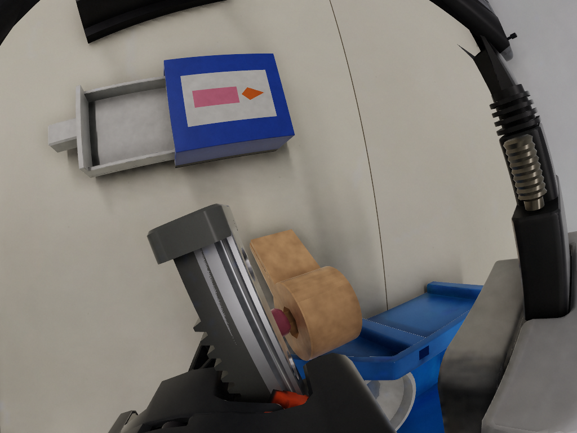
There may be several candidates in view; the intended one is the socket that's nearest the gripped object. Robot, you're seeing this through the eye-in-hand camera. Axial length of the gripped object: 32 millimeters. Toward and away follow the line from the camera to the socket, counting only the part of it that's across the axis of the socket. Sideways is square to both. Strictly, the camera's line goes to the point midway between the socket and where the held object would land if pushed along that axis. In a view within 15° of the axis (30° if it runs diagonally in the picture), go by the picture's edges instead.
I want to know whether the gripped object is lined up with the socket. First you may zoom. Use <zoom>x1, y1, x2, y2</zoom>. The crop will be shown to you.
<zoom>230, 270, 330, 370</zoom>
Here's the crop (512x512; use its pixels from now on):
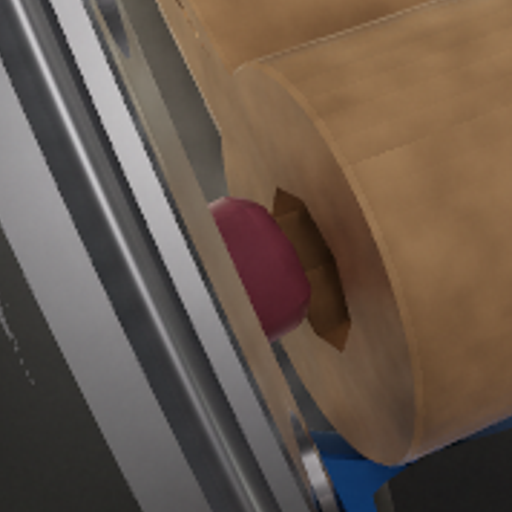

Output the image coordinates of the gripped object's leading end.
[277, 252]

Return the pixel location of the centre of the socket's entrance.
[309, 269]

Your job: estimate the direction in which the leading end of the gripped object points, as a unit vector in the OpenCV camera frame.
[0.83, -0.35, 0.44]

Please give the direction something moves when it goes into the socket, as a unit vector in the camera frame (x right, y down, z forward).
[0.90, -0.22, 0.39]

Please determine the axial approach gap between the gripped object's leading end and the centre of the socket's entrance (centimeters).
0.3

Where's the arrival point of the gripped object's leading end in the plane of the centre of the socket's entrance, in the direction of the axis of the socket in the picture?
[303, 242]

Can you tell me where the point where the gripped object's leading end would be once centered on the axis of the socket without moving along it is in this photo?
[282, 279]

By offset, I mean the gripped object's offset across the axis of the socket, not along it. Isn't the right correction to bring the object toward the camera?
No

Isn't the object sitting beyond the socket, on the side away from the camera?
No

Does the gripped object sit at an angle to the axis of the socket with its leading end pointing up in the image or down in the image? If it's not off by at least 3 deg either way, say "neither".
Up

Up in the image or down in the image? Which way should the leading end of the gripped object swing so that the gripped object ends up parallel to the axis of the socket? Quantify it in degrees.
9.0 deg down
